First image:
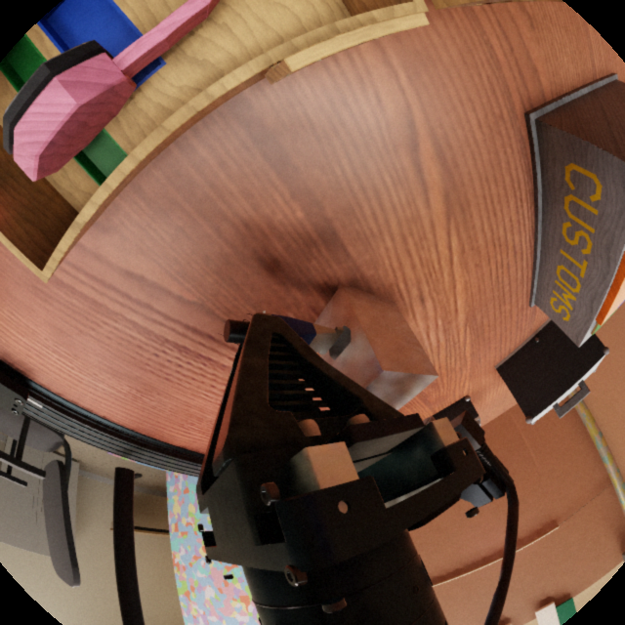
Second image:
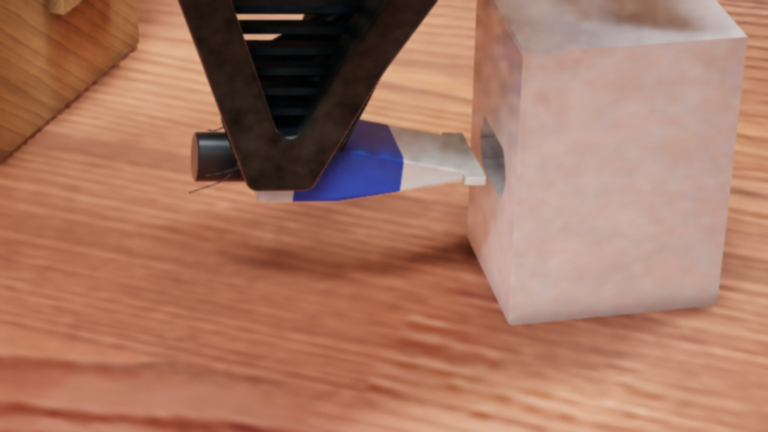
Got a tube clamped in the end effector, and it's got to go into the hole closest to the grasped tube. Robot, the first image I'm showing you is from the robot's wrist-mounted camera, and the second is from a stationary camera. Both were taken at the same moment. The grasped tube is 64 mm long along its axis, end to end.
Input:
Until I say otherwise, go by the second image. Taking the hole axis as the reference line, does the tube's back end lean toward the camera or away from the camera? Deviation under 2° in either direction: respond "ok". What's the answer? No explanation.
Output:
toward

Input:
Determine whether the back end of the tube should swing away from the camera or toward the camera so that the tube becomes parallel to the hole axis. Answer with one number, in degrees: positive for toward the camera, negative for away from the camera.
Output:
-3

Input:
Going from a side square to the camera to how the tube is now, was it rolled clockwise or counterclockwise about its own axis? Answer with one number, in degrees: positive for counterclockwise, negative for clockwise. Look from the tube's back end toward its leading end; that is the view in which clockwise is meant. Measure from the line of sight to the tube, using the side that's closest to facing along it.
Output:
-27

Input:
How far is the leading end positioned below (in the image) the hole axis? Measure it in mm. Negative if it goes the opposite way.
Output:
0

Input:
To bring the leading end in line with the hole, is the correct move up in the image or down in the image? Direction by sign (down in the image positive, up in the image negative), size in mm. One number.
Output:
0

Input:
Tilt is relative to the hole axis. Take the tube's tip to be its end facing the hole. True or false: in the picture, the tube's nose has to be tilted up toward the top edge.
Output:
True

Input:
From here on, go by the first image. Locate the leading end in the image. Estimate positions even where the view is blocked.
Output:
[334, 341]

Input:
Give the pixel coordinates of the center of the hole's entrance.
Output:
[339, 342]

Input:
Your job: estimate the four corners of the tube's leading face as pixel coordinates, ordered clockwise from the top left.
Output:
[343, 327], [344, 330], [325, 354], [324, 351]

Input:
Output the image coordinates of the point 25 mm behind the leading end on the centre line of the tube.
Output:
[297, 338]

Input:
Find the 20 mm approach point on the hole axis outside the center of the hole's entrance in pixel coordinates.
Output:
[310, 337]

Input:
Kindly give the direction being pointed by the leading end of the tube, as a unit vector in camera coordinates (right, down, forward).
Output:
[0.83, 0.13, 0.55]

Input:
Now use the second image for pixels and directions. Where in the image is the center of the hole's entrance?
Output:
[492, 157]

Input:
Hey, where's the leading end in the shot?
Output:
[474, 158]

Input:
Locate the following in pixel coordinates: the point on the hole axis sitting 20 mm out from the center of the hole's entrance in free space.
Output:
[406, 164]

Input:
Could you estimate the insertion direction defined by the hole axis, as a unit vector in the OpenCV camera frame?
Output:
[0.98, -0.09, 0.18]

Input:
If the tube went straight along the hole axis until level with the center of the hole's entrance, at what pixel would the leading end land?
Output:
[492, 157]

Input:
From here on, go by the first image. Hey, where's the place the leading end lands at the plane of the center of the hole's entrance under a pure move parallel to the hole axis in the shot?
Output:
[339, 342]
